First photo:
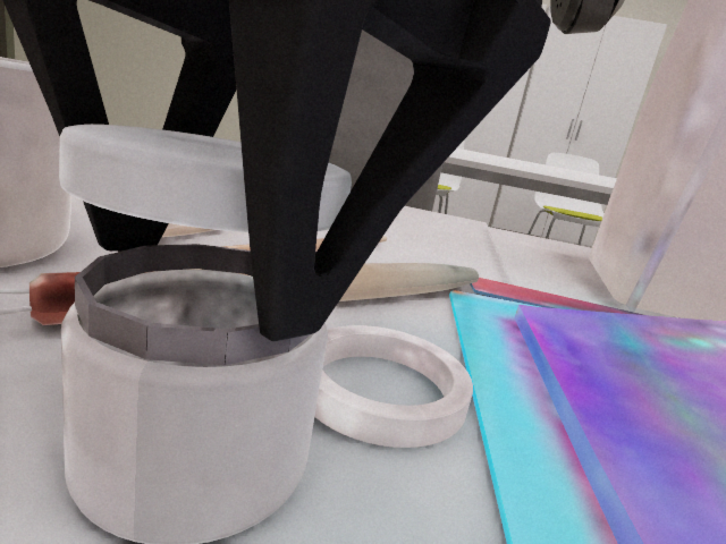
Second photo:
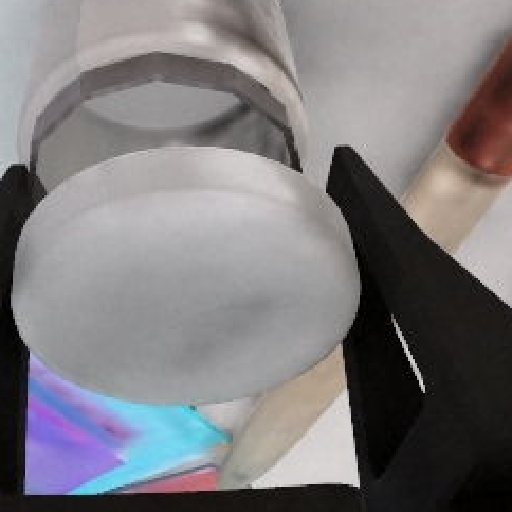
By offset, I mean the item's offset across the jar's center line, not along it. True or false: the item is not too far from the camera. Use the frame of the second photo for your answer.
False
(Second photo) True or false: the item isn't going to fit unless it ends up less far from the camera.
True
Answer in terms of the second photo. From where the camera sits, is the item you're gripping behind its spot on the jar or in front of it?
Behind
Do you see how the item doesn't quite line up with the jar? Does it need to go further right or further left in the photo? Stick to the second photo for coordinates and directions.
It needs to go further left.
